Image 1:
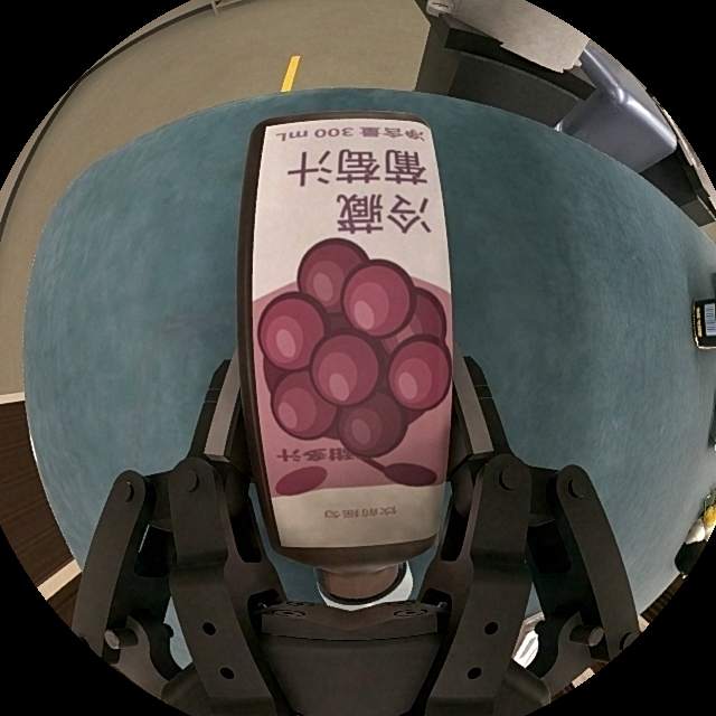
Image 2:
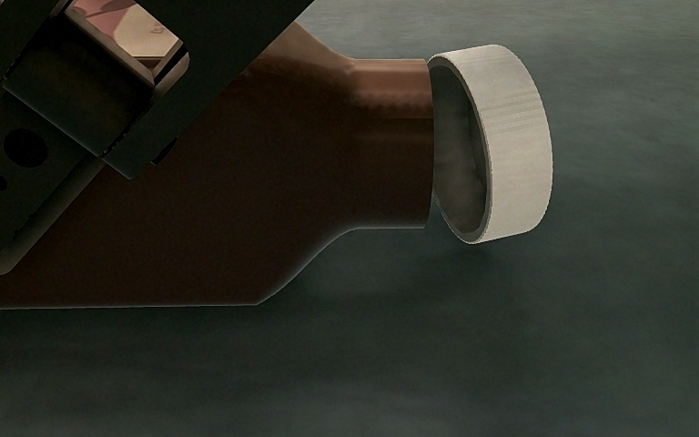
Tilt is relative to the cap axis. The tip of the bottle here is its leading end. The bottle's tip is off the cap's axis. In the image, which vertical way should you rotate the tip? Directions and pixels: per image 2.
Up

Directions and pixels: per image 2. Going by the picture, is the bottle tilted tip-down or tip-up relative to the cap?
tip-down

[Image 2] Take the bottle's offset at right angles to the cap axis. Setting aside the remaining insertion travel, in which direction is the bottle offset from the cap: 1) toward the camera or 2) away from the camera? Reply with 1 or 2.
1

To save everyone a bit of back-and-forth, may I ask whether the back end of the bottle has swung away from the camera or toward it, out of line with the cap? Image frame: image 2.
Away

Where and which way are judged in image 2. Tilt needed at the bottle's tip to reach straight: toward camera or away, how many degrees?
Away, 10°

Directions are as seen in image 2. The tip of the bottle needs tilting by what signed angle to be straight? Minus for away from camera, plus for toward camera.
-10°

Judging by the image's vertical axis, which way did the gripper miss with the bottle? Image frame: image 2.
Up

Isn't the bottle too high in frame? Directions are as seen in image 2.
Yes

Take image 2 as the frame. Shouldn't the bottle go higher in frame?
No
